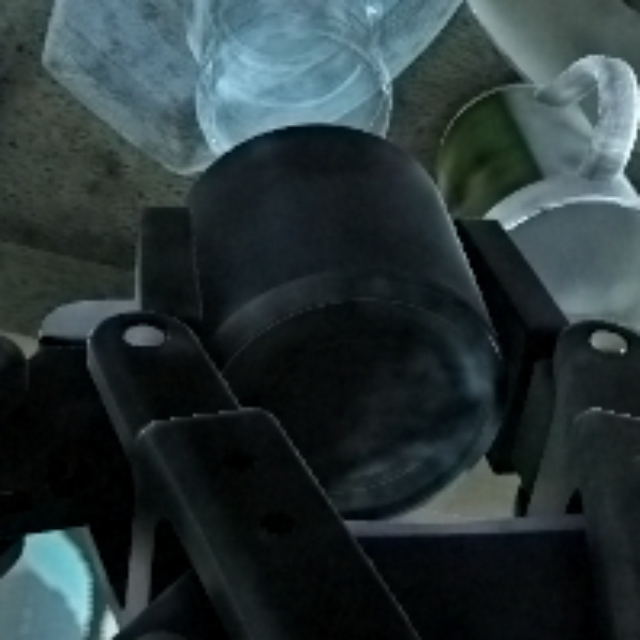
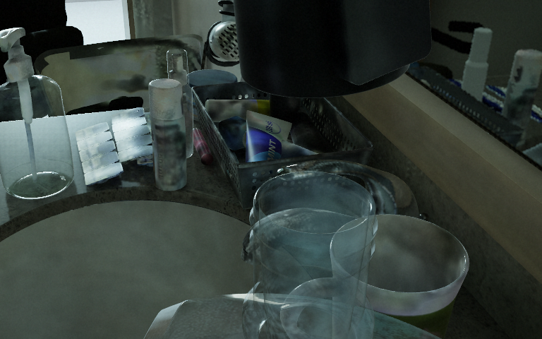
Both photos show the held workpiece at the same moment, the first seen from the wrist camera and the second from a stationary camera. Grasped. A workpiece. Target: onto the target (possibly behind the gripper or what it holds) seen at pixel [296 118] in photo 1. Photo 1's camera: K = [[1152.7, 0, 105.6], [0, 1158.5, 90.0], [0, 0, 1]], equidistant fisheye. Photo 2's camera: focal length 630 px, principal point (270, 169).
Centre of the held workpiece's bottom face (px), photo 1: (311, 246)
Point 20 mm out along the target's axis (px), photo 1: (303, 177)
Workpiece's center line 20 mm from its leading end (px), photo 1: (329, 318)
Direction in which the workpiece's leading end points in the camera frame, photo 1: [0.03, -0.38, 0.92]
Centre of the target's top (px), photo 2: (314, 200)
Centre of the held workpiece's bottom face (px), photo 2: (323, 66)
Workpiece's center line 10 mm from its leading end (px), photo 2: (320, 27)
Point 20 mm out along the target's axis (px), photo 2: (318, 135)
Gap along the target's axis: 39 mm
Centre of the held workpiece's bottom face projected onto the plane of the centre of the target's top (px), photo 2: (315, 199)
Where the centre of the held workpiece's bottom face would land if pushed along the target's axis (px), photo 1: (296, 119)
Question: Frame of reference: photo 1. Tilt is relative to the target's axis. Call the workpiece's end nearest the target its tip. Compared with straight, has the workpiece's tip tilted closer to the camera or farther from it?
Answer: Farther from the camera.
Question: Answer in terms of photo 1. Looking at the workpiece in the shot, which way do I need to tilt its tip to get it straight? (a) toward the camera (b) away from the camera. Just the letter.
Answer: a
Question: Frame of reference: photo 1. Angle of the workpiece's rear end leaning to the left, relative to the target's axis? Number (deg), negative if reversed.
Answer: -4
